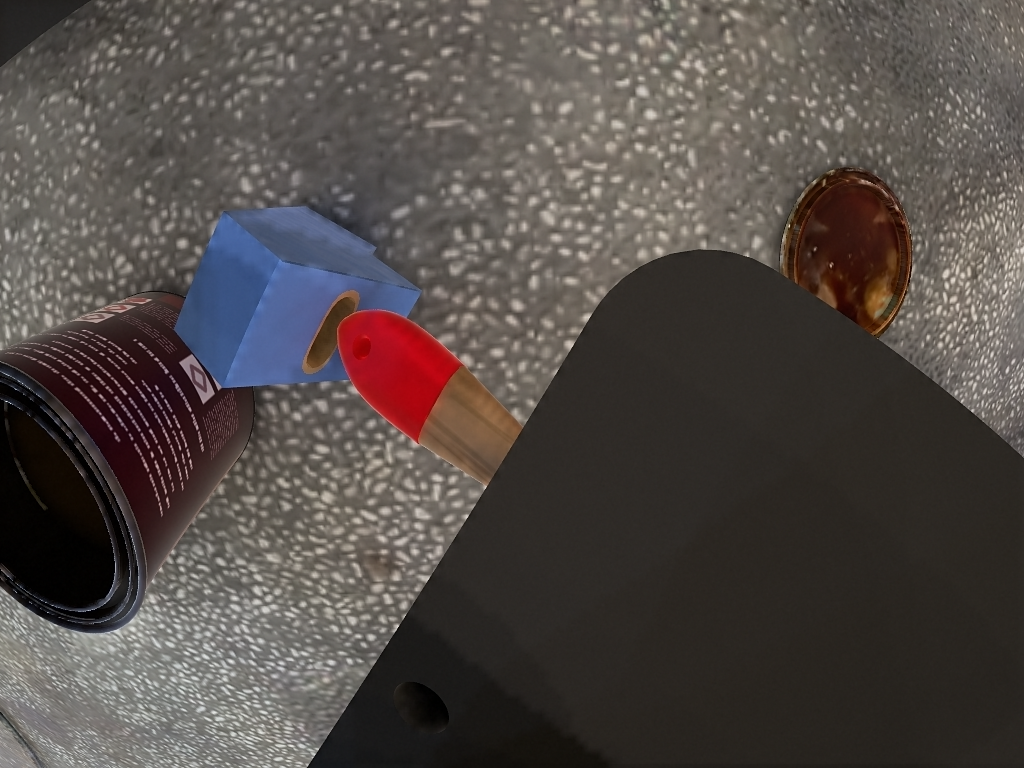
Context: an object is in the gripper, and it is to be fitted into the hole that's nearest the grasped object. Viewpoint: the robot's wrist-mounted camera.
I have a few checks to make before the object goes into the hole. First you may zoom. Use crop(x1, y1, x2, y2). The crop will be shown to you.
crop(240, 220, 590, 570)
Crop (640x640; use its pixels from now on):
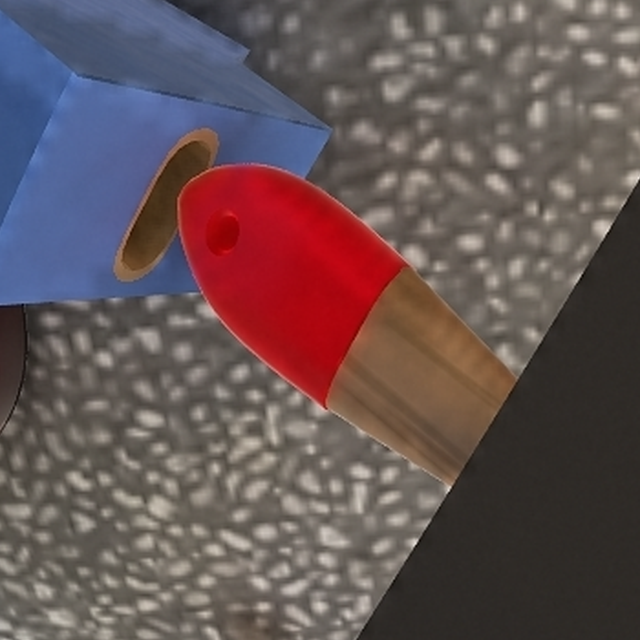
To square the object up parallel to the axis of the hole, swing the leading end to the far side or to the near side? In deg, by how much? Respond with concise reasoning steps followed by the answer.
If it were straight, the object would be seen about 57° from end-on
It's seen about 47° from end-on
Its rear end leans 57 - 47 = 10° to the near side, so its leading end points to the far side
Final answer: 10° to the near side
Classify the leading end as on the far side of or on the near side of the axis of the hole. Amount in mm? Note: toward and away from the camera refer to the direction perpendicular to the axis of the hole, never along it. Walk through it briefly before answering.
Leading end at (191, 190), hole at (165, 207)
Gap along the axis ≈ 0.8 mm
Pushed straight in, it lands at (188, 187)
Its miss has a component of 5.4 px to the far side
Scale that way ≈ 3.03 px/mm
Offset = 5.4 / 3.03 = 1.8 mm
Final answer: 1.8 mm to the far side
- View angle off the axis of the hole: 57°
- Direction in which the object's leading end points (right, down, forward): [-0.73, -0.54, 0.42]
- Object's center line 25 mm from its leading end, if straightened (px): (288, 270)
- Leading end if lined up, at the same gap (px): (168, 209)
